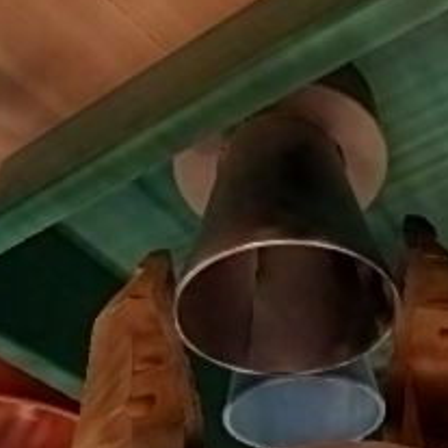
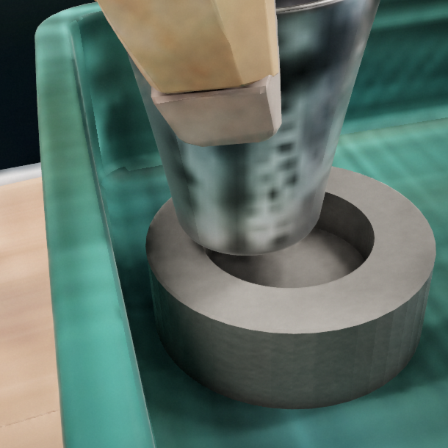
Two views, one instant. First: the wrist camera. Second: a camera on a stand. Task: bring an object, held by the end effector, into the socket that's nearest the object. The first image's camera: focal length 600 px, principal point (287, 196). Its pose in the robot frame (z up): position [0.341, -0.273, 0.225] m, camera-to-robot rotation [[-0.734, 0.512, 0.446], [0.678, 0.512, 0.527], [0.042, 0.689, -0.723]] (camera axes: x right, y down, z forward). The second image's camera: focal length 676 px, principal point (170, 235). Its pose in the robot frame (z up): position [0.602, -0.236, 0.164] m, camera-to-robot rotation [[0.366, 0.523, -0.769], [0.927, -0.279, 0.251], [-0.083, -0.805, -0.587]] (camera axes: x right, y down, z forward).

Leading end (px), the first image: (280, 155)
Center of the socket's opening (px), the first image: (281, 171)
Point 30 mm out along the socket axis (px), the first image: (283, 223)
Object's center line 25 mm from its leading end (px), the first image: (282, 199)
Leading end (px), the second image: (247, 215)
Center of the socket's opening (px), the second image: (285, 232)
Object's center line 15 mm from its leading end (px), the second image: (247, 175)
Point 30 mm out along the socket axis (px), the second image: (287, 148)
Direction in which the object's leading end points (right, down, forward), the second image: [0.08, 0.80, 0.60]
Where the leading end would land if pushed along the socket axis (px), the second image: (247, 227)
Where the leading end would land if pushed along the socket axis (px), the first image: (280, 148)
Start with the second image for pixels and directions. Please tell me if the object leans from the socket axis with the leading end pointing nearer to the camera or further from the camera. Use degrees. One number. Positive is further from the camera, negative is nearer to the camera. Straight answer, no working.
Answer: 1
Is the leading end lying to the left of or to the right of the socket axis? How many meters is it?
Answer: 0.012 m left
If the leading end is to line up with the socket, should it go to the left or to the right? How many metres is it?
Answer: 0.012 m right
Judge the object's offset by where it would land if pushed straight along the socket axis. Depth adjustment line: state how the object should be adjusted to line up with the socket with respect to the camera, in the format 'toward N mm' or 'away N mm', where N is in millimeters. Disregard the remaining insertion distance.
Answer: toward 3 mm
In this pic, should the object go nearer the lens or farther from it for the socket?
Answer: Nearer
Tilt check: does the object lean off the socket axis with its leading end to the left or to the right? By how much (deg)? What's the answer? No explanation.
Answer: 0°
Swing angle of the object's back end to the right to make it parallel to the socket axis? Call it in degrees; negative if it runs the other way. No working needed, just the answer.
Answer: 0
